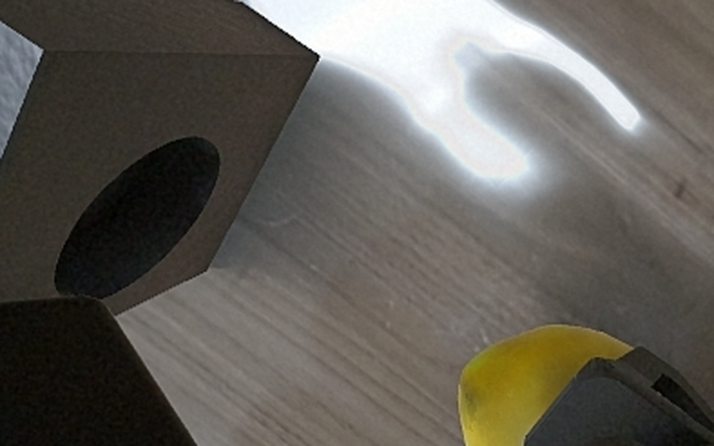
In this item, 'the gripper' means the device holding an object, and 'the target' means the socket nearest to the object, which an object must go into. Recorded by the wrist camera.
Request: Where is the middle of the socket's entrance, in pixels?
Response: (146, 219)
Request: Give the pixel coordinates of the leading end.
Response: (463, 370)
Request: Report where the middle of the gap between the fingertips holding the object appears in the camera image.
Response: (598, 429)
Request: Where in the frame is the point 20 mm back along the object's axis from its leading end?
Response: (526, 404)
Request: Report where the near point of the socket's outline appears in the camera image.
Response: (98, 193)
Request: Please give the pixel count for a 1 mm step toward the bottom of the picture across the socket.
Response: 4.1
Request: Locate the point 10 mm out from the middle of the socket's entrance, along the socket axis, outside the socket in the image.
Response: (179, 241)
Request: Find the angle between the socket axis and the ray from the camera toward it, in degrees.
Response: 66°
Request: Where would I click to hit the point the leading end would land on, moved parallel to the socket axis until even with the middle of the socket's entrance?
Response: (174, 175)
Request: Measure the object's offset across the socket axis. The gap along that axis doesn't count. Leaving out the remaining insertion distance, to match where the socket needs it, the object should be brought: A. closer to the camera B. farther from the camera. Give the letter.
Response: B
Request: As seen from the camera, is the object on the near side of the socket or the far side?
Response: near
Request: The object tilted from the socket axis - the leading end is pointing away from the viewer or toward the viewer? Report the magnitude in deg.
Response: toward, 9°
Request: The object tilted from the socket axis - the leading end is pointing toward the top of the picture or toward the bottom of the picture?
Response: down
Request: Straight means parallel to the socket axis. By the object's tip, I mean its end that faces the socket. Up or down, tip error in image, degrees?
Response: Down 5°
